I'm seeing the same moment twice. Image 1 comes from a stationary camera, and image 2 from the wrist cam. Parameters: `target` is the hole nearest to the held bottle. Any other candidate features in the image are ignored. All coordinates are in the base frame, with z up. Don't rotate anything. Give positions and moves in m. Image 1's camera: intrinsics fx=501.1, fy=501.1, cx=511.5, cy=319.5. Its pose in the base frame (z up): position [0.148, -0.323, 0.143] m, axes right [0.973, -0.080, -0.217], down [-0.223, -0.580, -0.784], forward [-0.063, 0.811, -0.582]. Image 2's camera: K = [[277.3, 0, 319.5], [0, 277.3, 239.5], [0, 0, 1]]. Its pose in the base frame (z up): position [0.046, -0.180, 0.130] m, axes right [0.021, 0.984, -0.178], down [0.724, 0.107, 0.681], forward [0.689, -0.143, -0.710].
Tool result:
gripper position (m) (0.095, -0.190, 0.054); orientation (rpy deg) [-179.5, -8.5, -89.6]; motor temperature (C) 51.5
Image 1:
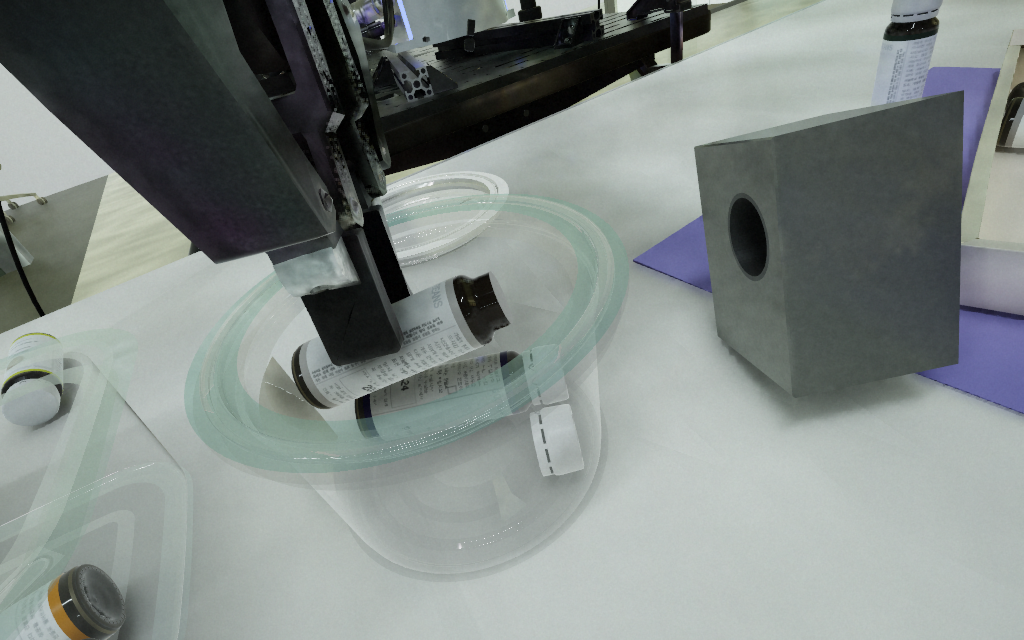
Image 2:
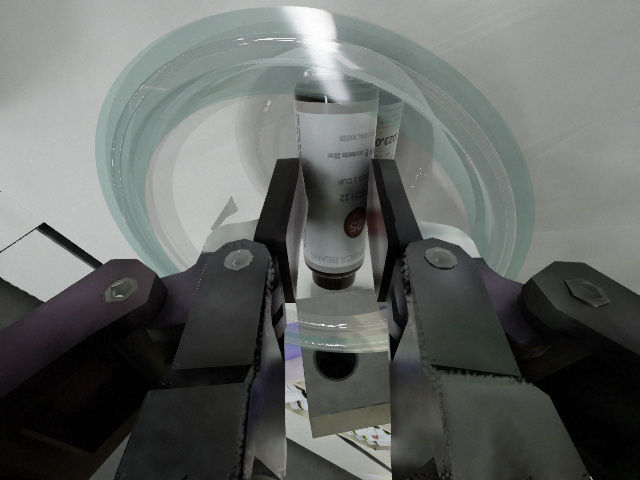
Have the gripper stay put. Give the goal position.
(0.095, -0.190, 0.054)
